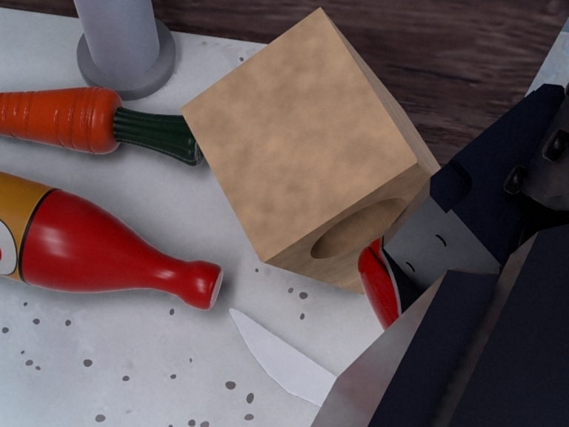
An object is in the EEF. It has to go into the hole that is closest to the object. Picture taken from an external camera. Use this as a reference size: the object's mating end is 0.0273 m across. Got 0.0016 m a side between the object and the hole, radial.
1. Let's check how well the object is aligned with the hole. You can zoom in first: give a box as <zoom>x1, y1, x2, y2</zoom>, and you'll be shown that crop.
<zoom>250, 130, 440, 320</zoom>
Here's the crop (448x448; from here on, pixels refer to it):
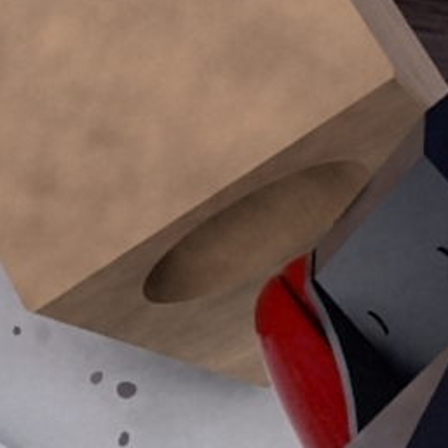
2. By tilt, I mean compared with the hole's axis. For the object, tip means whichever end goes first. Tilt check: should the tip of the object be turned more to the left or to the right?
right
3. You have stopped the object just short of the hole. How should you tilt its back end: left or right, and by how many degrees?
Left, 11°
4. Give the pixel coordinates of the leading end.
x=281, y=270
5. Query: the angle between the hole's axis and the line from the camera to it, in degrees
73
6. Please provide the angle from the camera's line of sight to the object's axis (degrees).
78
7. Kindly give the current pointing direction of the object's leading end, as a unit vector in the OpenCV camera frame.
[-0.62, -0.73, 0.30]
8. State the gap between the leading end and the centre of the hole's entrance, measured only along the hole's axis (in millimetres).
5.5
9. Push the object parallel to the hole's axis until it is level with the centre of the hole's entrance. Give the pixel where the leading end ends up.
x=258, y=232
